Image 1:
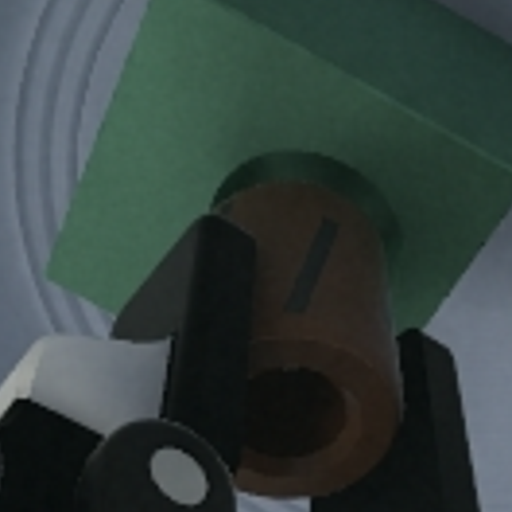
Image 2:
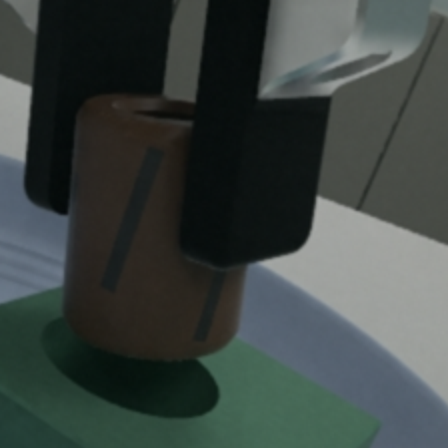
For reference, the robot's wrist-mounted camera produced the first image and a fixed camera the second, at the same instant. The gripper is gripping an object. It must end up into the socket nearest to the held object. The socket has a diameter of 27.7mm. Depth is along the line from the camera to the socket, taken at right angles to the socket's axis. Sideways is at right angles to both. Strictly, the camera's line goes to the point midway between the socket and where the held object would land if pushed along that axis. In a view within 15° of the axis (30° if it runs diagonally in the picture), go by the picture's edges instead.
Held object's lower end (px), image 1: (288, 258)
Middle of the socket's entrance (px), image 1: (304, 241)
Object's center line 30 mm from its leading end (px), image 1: (287, 414)
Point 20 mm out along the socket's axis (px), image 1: (265, 325)
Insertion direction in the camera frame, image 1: [0.22, -0.55, 0.81]
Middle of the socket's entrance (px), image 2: (131, 363)
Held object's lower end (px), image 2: (149, 327)
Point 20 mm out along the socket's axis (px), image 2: (178, 241)
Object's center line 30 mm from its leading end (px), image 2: (170, 120)
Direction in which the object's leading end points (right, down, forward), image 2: [-0.10, 0.96, 0.25]
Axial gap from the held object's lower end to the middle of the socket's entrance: 7 mm
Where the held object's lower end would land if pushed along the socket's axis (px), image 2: (132, 368)
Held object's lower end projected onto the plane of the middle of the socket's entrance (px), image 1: (301, 231)

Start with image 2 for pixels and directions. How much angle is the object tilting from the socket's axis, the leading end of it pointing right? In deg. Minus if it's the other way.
14

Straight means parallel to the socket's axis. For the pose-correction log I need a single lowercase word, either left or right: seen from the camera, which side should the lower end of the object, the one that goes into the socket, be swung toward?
left

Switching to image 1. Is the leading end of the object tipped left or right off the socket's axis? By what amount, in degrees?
Left, 14°

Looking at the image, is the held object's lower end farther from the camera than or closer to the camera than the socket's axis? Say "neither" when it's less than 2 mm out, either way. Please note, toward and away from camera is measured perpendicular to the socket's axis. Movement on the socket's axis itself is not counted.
neither

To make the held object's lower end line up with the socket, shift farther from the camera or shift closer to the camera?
Farther
